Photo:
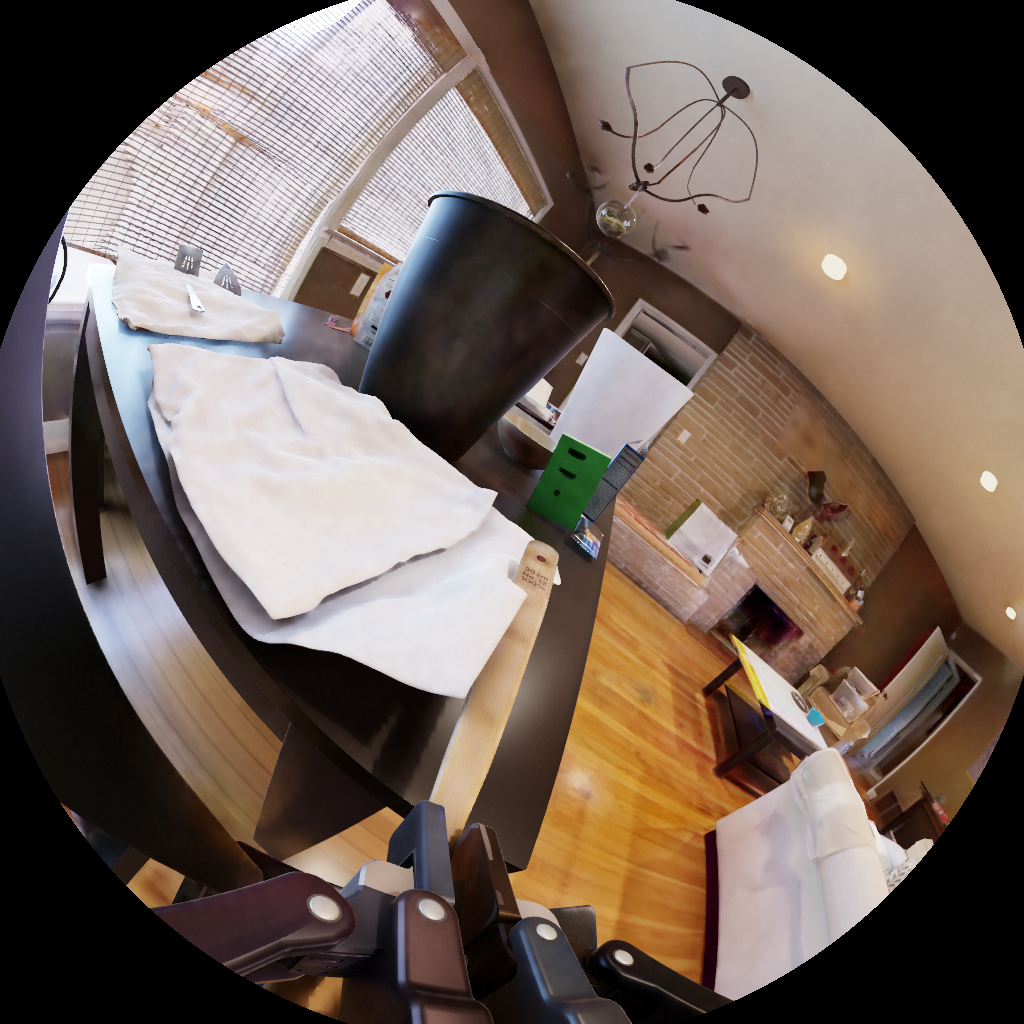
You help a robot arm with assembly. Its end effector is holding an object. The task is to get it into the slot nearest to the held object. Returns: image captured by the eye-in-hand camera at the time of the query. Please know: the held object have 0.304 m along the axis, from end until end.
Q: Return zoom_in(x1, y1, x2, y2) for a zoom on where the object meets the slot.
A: zoom_in(390, 390, 620, 620)
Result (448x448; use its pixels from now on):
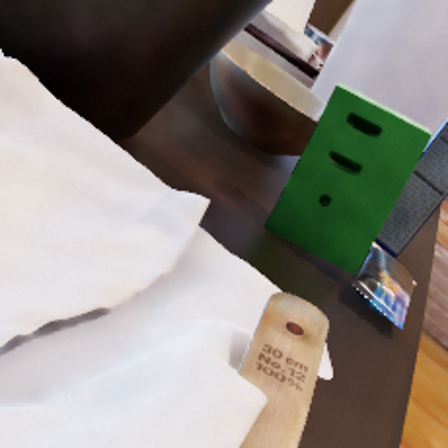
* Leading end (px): (299, 306)
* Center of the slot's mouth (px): (344, 163)
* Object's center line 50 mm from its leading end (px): (272, 389)
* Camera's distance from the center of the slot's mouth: 48.0 cm
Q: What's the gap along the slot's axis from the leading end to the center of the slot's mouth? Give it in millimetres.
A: Unclear when looking along the axis: probably 237 to 286 mm. A look from the side would help.
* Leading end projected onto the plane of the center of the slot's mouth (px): (342, 171)
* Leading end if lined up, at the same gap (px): (302, 292)
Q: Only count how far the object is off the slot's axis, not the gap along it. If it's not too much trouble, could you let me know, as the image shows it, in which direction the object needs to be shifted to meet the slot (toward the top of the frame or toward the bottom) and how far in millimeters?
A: Toward the top of the frame, 5.2 mm
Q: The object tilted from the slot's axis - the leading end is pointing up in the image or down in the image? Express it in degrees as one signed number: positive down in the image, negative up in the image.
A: -6
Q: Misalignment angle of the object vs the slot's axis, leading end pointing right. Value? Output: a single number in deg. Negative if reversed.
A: 2
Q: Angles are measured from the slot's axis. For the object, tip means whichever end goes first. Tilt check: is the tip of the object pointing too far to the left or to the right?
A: right
